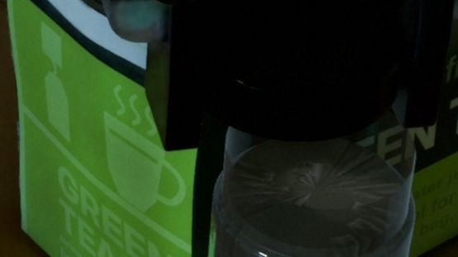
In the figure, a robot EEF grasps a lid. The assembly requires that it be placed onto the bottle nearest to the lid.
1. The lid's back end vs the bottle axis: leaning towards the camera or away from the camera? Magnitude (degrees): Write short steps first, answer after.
If it were straight, the lid would be seen about 53° from end-on
It's seen about 53° from end-on
Its back end leans 53 - 53 = 0°
=> 0°
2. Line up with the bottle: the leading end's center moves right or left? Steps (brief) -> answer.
Leading end at (290, 74), bottle at (316, 189)
Gap along the axis ≈ 22.1 mm
Pushed straight on, it lands at (282, 155)
Its miss has a component of 37.1 px left
Scale that way ≈ 4.71 px/mm
Offset = 37.1 / 4.71 = 7.9 mm
=> right
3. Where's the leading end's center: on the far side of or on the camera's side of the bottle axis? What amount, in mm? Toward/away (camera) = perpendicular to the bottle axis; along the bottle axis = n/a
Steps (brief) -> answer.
Leading end at (290, 74), bottle at (316, 189)
Gap along the axis ≈ 22.1 mm
Pushed straight on, it lands at (282, 155)
Its miss has a component of 30.2 px away from the camera
Scale that way ≈ 3.03 px/mm
Offset = 30.2 / 3.03 = 10.0 mm
=> far side, 10.0 mm
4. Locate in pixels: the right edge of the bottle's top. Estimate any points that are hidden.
(403, 199)
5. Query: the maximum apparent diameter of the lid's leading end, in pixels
217 px
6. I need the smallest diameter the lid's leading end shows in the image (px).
131 px
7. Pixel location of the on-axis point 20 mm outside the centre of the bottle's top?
(324, 115)
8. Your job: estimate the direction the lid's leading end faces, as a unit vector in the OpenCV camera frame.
[-0.10, 0.81, 0.58]
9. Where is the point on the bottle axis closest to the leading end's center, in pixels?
(325, 107)
